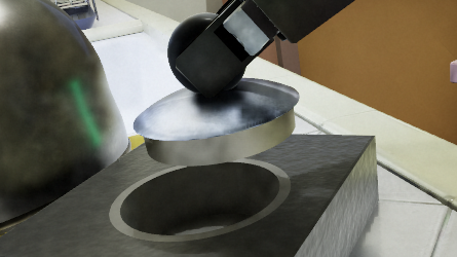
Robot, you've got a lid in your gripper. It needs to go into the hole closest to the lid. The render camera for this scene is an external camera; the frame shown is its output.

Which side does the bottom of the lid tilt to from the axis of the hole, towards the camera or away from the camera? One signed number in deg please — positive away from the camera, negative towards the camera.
0
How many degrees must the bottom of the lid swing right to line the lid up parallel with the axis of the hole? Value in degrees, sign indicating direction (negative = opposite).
-1
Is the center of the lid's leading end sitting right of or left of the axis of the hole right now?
right
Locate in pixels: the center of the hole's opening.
(199, 194)
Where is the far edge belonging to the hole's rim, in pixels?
(196, 164)
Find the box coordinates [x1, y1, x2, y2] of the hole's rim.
[120, 162, 279, 235]
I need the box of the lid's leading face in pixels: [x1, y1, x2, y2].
[147, 109, 295, 165]
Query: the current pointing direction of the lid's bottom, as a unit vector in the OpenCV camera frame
[0.17, 0.89, 0.41]
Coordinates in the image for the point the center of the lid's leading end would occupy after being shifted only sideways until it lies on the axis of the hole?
(189, 140)
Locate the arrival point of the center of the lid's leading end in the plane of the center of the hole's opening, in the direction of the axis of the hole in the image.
(230, 188)
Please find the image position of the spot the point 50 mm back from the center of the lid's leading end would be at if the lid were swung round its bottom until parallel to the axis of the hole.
(201, 22)
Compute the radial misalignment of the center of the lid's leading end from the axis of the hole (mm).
14.6 mm
